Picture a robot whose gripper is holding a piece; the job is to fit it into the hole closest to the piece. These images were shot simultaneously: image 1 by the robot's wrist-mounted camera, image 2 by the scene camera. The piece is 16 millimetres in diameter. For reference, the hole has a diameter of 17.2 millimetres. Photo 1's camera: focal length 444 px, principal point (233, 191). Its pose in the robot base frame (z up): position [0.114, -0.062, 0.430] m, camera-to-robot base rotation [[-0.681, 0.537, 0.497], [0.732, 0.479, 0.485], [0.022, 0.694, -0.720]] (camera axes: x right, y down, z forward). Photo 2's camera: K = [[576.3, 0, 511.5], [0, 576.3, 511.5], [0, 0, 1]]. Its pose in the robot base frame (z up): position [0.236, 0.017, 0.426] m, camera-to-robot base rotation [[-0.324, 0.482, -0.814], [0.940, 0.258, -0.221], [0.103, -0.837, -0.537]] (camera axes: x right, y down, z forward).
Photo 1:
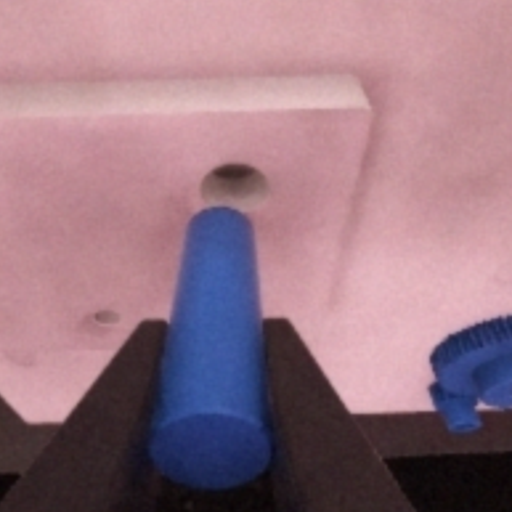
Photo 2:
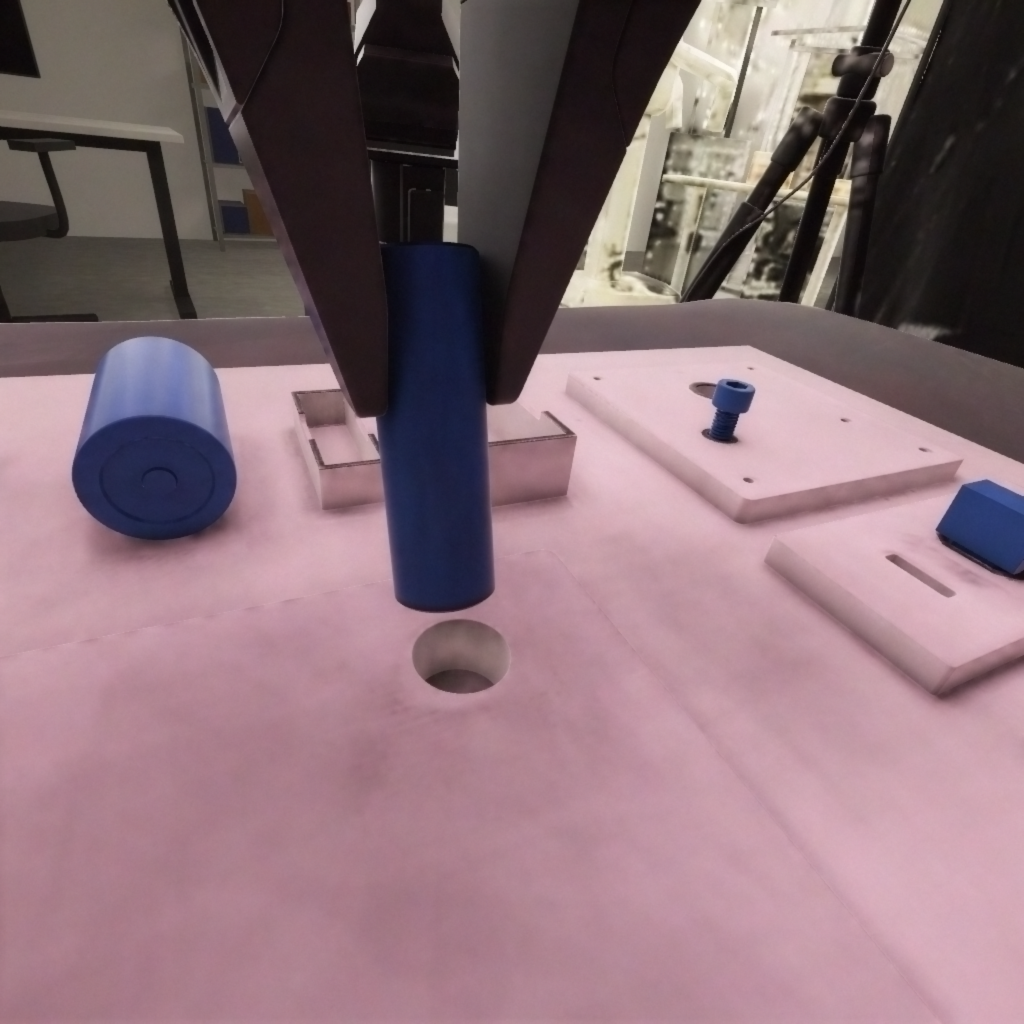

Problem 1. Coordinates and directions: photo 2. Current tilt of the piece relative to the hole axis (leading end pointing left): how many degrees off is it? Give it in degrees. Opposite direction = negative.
-7

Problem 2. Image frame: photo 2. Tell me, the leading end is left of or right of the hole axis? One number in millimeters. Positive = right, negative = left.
-3.4

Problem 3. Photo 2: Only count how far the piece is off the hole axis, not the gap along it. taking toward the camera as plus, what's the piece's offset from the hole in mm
+1.2 mm

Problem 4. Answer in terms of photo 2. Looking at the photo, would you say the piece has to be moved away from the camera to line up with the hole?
Yes

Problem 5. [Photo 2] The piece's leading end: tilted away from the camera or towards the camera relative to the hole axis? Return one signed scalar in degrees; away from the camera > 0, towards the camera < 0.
-16

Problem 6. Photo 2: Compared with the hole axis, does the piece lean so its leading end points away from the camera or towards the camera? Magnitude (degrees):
Towards, 16°
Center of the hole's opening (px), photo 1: (234, 190)
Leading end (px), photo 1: (220, 236)
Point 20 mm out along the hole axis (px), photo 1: (236, 254)
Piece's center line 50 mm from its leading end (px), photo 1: (211, 452)
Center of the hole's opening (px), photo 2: (462, 653)
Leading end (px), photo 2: (445, 591)
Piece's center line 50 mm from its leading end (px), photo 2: (419, 251)
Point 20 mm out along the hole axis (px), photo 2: (469, 563)
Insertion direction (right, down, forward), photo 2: [-0.10, 0.84, 0.54]
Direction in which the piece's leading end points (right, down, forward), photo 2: [0.04, 0.95, 0.29]
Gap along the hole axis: 15.1 mm
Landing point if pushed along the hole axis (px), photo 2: (442, 657)
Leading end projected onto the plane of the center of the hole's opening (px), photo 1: (220, 190)
